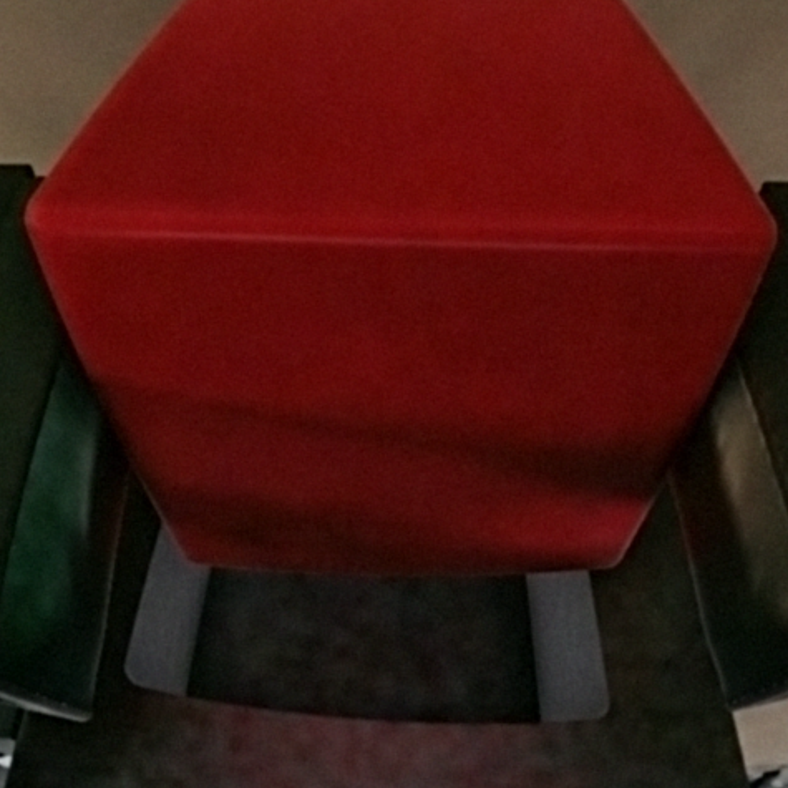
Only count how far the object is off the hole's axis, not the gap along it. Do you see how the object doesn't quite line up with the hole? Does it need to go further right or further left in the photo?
It needs to go further left.
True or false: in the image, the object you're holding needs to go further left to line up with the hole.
True
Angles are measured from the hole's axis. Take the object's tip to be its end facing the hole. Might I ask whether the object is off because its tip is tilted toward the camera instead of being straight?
No
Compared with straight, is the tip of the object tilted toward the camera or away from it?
The tip is tilted 5° away from the camera.
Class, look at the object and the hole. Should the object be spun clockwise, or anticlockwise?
clockwise
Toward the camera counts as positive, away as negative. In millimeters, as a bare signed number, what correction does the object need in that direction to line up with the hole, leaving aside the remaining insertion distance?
14.4
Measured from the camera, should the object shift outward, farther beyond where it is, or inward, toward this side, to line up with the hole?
Inward
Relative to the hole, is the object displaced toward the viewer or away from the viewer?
Away from the viewer
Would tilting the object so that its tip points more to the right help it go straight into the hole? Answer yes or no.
no
